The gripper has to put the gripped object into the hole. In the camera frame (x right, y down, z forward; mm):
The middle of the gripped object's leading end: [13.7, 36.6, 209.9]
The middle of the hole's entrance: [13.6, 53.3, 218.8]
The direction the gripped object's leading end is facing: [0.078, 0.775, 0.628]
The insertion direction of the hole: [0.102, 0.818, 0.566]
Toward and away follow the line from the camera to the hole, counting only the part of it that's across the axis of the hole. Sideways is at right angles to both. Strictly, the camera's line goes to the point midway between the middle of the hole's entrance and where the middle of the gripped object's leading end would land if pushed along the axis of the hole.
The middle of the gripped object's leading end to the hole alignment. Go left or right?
Left
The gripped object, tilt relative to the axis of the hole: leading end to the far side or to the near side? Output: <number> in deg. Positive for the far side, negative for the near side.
+4
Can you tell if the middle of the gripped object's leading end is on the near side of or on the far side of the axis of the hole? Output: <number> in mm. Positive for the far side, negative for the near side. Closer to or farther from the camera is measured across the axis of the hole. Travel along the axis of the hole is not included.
+2
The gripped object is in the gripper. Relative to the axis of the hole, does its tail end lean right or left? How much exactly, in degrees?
Right, 1°
